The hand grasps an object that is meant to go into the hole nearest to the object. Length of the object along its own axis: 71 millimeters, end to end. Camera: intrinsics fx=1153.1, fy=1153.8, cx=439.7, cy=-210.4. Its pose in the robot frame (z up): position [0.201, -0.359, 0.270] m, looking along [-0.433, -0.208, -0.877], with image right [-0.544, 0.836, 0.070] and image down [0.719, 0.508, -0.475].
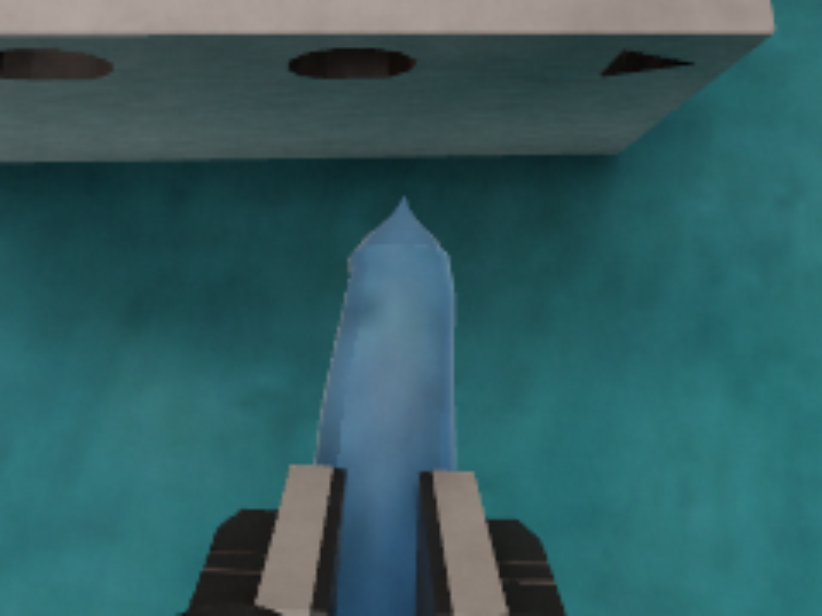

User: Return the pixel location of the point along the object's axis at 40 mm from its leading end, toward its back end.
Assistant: (379, 532)

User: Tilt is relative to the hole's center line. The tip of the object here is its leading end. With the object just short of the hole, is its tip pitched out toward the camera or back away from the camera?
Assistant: Back away from the camera

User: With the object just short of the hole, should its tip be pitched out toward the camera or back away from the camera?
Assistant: Out toward the camera

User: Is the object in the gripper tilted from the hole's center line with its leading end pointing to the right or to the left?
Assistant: Right

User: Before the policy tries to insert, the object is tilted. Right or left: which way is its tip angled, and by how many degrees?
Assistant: Right, 6 degrees

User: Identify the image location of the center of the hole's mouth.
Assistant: (352, 65)

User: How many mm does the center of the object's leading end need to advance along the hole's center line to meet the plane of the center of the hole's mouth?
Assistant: 18 mm

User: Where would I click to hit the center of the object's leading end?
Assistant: (404, 194)

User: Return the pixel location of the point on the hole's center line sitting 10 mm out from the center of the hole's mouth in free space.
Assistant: (352, 134)

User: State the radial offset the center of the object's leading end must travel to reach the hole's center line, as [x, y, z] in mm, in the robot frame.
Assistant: [4.2, -5.9, 0.3]

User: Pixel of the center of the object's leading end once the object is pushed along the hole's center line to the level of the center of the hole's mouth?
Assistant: (401, 64)

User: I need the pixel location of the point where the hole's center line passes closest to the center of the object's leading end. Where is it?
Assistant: (352, 195)

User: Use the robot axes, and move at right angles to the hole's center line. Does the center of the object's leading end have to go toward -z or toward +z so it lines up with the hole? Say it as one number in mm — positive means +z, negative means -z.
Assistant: 0

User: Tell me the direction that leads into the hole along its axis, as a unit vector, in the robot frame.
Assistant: [-0.82, -0.58, 0.00]

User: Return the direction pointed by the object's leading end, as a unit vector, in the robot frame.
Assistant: [-0.86, -0.48, -0.15]

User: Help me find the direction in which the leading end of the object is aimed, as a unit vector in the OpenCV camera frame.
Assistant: [0.06, -0.80, 0.60]

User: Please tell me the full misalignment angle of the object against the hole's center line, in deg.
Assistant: 10°
